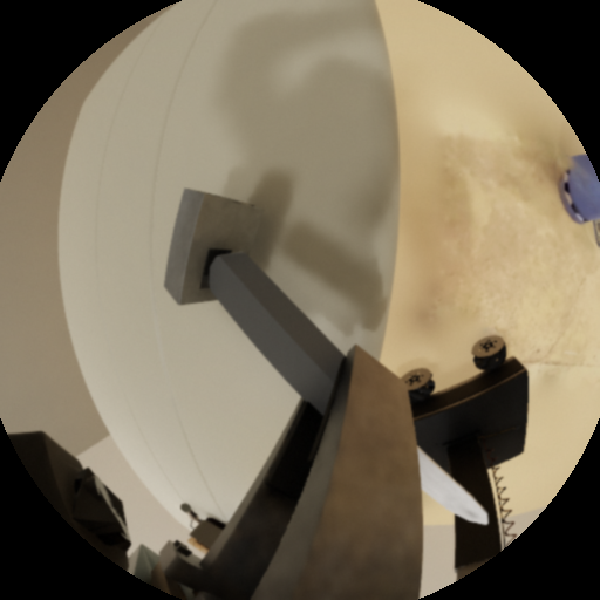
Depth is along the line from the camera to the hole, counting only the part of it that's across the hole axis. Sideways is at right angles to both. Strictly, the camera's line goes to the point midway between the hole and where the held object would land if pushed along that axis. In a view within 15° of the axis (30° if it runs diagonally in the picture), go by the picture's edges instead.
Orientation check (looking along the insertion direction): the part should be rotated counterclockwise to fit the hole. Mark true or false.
False
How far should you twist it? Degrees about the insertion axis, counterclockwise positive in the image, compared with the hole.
-11.1
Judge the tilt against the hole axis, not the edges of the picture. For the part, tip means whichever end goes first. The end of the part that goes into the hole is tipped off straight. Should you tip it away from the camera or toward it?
away
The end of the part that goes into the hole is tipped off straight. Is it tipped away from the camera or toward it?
toward
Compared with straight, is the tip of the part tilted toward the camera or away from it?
The tip is tilted 9.5° toward the camera.
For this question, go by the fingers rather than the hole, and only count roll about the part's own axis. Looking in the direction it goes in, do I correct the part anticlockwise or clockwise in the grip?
clockwise
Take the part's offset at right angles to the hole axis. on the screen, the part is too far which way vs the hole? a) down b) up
b
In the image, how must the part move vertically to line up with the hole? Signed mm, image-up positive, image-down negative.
-2.9 mm
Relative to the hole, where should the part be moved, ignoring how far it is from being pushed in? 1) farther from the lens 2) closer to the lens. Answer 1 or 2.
1
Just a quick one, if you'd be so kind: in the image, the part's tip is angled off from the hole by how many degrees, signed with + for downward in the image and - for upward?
-11.2°
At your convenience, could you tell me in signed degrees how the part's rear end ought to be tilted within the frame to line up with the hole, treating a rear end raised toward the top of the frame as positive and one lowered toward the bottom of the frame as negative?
+11.2°
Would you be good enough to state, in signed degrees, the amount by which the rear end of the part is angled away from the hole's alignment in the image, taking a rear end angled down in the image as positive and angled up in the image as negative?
+11.2°
